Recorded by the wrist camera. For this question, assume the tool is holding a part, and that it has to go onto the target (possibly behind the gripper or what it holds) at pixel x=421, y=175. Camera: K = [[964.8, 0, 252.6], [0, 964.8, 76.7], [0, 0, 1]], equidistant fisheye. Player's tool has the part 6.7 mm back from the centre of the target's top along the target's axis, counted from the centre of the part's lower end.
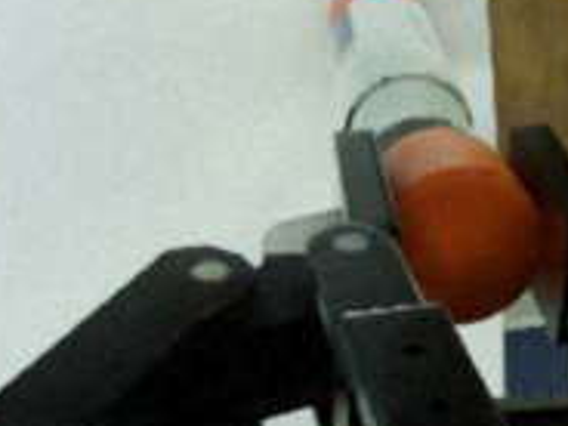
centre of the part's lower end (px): (437, 200)
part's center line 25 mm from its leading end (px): (462, 249)
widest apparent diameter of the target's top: 128 px
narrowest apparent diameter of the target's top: 111 px
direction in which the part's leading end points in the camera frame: [0.03, -0.18, 0.98]
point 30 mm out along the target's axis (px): (444, 259)
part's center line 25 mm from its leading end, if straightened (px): (459, 273)
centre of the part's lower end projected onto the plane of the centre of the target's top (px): (432, 184)
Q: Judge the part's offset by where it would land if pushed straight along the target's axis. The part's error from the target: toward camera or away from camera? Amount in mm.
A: Away from camera, 2.4 mm.
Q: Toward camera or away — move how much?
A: 2.4 mm toward the camera.
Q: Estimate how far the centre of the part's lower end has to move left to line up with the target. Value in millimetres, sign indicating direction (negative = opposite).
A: 1.6
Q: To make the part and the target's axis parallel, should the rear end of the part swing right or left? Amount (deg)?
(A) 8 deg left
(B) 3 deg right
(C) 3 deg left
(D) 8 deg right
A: C
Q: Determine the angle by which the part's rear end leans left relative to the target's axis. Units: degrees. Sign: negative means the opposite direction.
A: -3
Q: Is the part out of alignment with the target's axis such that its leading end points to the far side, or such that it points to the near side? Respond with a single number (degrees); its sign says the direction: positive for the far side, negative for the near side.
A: 9
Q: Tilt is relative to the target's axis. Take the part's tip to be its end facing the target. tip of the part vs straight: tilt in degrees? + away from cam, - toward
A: +9°
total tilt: 10 deg
